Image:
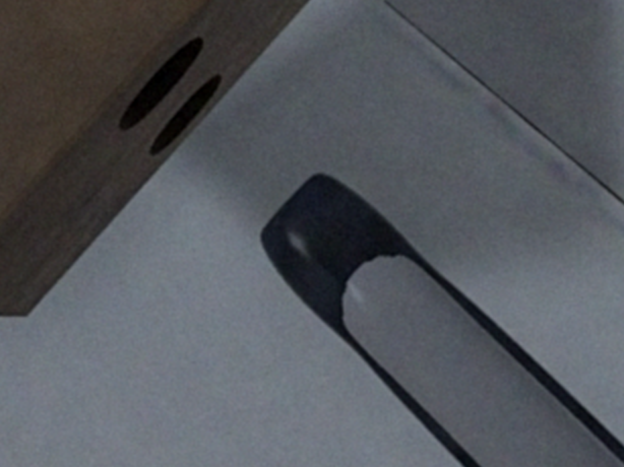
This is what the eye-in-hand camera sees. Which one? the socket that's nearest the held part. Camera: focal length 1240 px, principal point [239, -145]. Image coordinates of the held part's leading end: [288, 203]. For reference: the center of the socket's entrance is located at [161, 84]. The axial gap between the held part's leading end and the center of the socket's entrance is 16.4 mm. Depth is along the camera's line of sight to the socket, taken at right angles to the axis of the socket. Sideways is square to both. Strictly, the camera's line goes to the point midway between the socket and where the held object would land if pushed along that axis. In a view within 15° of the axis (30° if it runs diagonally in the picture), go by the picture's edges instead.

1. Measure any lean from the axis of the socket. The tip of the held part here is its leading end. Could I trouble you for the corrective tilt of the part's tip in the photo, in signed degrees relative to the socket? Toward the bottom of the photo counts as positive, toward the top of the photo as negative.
+2°
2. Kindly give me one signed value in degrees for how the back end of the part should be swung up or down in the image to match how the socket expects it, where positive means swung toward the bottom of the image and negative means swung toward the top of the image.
-2°
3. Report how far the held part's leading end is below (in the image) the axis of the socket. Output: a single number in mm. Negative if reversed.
0
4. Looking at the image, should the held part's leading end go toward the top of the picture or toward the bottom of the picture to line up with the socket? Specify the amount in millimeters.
0 mm
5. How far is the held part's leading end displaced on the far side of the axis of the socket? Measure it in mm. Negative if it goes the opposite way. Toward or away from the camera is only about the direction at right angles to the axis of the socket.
0
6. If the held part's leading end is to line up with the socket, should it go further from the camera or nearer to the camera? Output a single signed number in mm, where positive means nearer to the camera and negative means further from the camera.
0
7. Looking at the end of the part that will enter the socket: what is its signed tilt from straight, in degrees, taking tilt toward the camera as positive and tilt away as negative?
-2°
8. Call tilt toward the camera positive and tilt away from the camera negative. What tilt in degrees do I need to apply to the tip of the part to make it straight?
+2°
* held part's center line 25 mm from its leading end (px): [499, 412]
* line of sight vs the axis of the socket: 77°
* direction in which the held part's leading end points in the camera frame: [-0.71, -0.62, 0.33]
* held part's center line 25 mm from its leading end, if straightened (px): [505, 402]
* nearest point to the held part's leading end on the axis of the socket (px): [289, 201]
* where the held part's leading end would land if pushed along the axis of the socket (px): [161, 86]
